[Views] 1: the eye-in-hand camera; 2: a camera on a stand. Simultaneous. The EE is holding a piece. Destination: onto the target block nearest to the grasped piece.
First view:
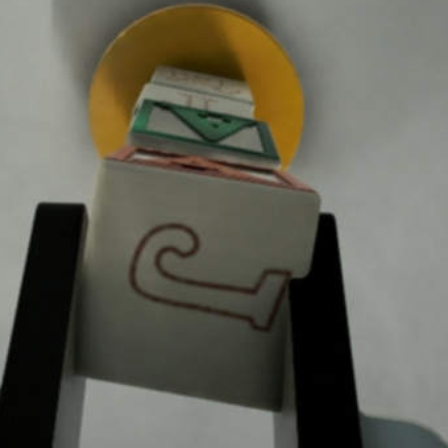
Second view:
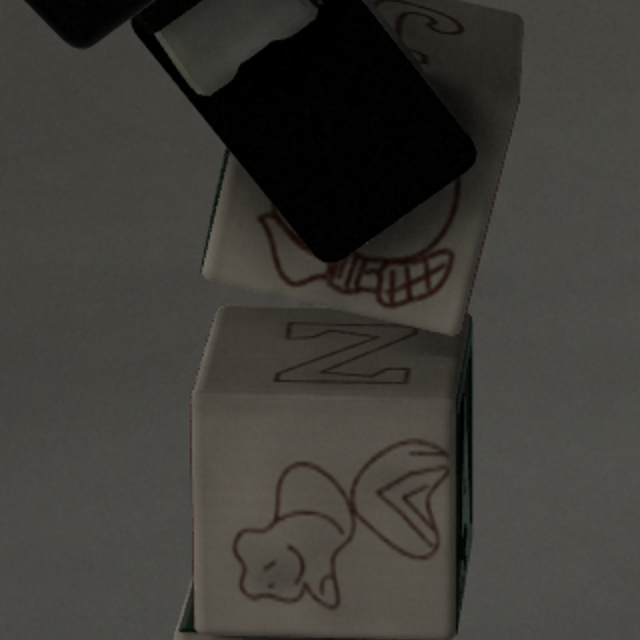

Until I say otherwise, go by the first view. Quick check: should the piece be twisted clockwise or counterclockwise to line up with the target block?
clockwise
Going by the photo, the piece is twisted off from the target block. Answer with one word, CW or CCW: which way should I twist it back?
CW
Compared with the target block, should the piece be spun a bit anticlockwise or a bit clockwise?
clockwise
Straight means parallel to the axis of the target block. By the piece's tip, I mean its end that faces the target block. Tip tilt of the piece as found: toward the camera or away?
As found, the tip is tilted 13° away from the camera.
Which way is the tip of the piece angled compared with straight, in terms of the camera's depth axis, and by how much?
Away from the camera, 13°
